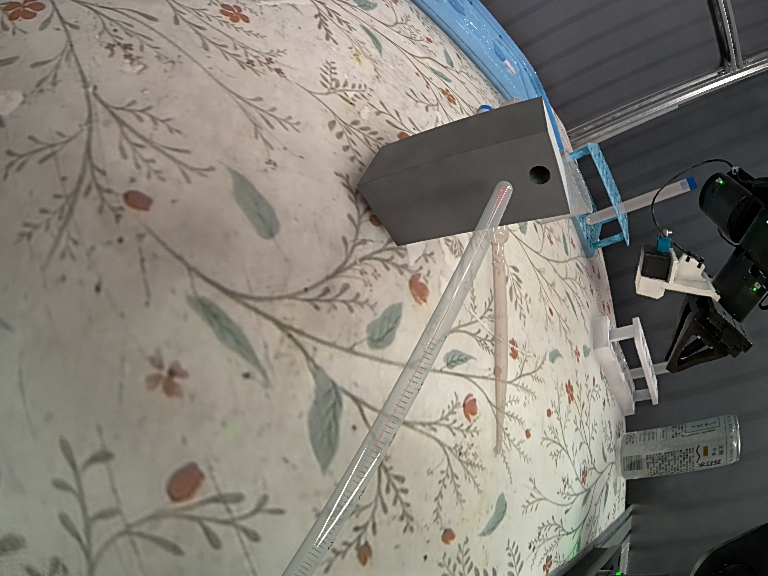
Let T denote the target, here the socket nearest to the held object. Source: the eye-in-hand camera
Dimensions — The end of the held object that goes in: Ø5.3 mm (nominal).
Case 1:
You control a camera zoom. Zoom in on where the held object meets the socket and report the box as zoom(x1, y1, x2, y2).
zoom(440, 140, 570, 270)
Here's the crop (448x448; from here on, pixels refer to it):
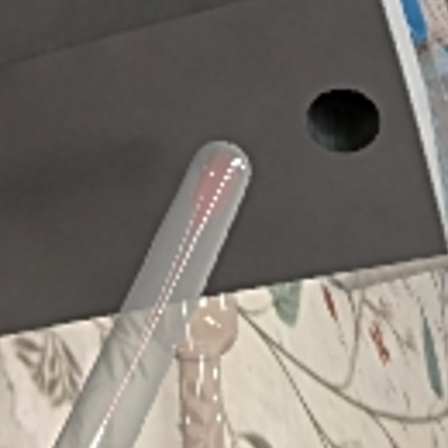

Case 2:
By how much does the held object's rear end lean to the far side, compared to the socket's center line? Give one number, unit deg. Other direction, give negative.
6

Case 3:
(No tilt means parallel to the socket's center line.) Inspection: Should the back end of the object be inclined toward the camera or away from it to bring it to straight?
The back end should be inclined 6° toward the camera.

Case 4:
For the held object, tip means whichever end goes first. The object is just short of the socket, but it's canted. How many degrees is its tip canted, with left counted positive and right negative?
-13°

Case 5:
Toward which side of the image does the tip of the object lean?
Right

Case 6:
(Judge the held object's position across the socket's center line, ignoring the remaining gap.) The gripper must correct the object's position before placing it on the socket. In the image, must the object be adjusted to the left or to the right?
To the right

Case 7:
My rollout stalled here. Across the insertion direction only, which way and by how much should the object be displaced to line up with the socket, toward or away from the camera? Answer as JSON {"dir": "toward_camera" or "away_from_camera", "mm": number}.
{"dir": "toward_camera", "mm": 1.8}

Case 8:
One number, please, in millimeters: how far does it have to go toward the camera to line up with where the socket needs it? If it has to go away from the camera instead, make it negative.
+1.8 mm

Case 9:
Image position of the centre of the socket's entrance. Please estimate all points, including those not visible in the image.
(343, 121)

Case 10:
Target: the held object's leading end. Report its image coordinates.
(228, 153)

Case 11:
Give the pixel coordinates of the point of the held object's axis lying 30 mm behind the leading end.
(115, 399)

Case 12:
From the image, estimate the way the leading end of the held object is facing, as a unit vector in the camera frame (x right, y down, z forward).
[0.48, -0.78, 0.41]

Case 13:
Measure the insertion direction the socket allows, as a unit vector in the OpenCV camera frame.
[0.30, -0.75, 0.59]
